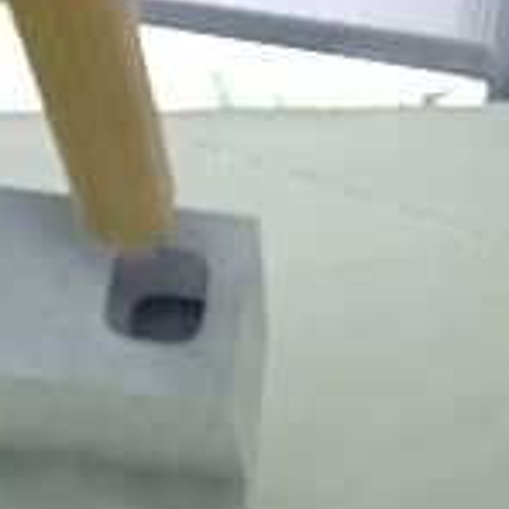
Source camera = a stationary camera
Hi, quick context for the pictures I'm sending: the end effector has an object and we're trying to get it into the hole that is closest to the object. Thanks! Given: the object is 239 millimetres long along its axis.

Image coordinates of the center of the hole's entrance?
(157, 293)
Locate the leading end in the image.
(132, 218)
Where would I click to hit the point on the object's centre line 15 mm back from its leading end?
(102, 110)
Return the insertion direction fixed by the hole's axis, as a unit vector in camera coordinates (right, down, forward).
[0.05, 0.28, 0.96]
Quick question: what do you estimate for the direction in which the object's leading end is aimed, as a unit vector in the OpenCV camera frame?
[0.09, 0.46, 0.88]
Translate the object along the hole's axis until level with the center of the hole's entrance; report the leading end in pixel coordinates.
(136, 230)
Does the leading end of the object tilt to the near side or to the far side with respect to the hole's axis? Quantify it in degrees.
Near side, 12 degrees
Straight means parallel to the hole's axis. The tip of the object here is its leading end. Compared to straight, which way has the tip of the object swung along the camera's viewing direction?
Toward the camera
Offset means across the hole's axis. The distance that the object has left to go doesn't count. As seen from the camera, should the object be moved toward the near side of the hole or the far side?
near
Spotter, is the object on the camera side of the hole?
No
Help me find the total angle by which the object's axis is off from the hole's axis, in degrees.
12 degrees
